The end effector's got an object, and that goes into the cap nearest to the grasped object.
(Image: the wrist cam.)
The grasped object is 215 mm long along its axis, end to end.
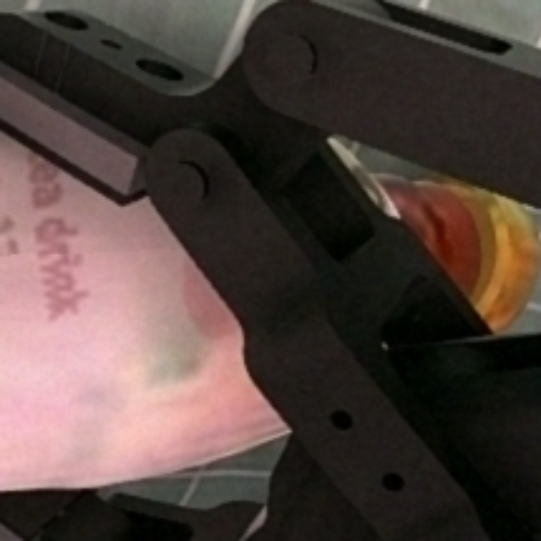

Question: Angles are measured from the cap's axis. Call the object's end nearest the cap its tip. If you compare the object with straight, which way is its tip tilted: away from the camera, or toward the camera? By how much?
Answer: Away from the camera, 5 degrees
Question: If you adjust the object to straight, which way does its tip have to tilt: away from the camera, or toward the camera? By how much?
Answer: Toward the camera, 5 degrees
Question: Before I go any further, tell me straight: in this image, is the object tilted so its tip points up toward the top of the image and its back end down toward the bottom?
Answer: Yes
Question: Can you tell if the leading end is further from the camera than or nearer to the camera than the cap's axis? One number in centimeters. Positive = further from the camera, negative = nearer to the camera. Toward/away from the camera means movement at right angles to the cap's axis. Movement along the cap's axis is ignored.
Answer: -0.03
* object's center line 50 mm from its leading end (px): [262, 271]
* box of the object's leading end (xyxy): [369, 181, 483, 323]
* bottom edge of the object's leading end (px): [416, 322]
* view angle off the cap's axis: 41°
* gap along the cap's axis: 0.58 cm
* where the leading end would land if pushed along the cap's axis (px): [438, 256]
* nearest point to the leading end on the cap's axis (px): [422, 252]
